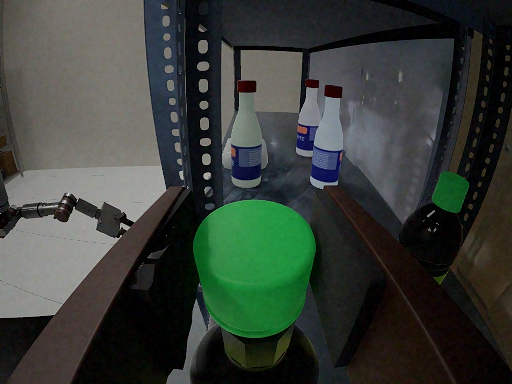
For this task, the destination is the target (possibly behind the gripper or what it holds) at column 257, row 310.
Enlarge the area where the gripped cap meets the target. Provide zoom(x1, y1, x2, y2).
zoom(170, 180, 360, 370)
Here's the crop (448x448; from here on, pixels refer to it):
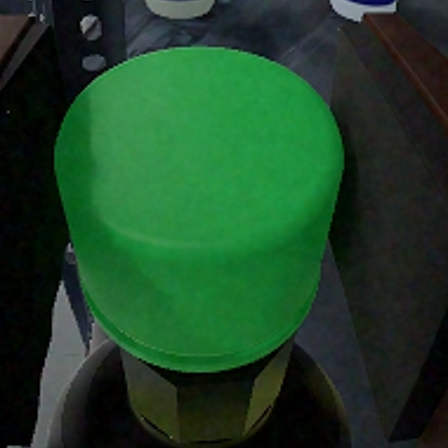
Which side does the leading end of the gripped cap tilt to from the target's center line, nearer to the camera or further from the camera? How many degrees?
Further, 7°
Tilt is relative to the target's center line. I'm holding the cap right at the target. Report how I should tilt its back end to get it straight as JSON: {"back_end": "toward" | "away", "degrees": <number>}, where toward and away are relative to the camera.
{"back_end": "away", "degrees": 7}
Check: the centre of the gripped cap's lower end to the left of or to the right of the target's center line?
Left
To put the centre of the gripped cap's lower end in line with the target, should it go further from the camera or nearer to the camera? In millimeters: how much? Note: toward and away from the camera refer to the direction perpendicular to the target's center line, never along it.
Nearer, 2.3 mm
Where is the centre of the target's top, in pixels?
(205, 307)
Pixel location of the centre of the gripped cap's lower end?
(199, 264)
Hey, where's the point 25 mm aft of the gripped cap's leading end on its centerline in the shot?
(198, 130)
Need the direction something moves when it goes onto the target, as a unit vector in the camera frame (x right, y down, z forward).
[-0.02, 0.87, 0.49]
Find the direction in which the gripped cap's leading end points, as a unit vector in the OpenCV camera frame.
[0.00, 0.81, 0.59]
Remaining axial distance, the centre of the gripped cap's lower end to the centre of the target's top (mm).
6.7 mm
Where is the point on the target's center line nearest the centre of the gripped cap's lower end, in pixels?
(206, 278)
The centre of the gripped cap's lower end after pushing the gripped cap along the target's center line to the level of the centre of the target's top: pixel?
(199, 293)
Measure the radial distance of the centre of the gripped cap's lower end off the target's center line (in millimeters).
2.4 mm
